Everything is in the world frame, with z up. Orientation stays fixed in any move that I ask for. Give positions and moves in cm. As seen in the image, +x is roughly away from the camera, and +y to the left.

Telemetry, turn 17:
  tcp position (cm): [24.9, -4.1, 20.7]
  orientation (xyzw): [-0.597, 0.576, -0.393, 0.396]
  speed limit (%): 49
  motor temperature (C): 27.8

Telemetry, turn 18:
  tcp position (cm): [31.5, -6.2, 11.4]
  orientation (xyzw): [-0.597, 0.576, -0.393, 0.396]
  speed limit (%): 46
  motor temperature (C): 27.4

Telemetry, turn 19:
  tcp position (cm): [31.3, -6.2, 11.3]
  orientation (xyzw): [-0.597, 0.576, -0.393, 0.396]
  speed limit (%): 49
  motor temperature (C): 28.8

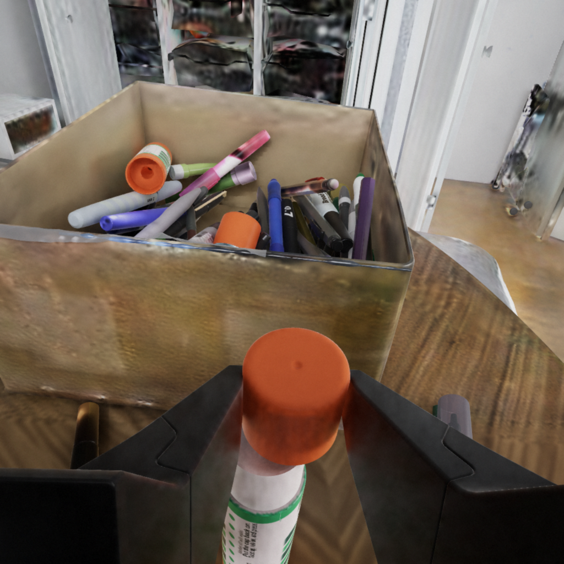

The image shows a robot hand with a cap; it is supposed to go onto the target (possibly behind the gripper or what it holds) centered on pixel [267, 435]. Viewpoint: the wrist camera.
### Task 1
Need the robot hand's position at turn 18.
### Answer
[31.5, -6.2, 11.4]
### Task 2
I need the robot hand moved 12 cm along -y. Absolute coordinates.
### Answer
[31.3, -18.2, 11.3]
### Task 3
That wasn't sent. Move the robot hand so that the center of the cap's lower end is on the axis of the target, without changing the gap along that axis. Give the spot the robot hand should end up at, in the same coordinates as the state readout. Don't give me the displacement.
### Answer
[31.1, -5.6, 11.3]
